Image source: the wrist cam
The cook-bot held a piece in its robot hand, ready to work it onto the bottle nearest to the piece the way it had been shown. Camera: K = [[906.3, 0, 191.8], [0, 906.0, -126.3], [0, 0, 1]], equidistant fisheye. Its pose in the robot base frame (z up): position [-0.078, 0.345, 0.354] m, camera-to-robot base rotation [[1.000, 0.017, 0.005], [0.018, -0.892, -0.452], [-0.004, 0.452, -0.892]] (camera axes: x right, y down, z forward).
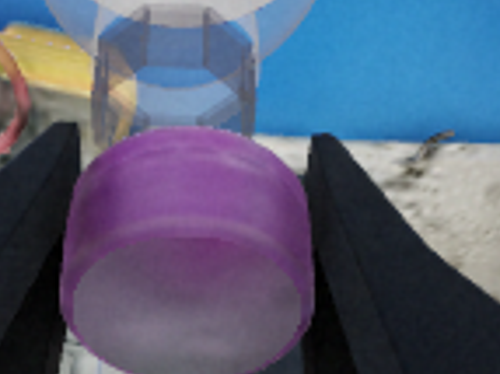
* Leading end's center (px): (188, 216)
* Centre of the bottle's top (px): (173, 123)
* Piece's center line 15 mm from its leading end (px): (186, 302)
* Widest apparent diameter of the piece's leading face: 236 px
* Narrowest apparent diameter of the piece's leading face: 170 px
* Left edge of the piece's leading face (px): (70, 211)
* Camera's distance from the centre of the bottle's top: 13.0 cm
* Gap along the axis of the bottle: 18 mm
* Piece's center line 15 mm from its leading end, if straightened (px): (188, 310)
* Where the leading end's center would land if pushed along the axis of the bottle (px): (189, 125)
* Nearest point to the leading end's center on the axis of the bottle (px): (170, 214)
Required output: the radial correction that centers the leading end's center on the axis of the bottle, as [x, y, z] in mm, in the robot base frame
[-2.4, 0.3, 0.0]
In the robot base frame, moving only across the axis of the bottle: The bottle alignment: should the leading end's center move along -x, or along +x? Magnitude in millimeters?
-x, 2 mm
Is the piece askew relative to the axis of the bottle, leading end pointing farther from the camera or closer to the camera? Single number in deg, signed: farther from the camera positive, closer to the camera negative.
6
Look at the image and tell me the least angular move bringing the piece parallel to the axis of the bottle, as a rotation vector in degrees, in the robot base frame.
[6, 1, 0]
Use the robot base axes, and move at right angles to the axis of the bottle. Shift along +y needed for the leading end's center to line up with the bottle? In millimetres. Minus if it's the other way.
0
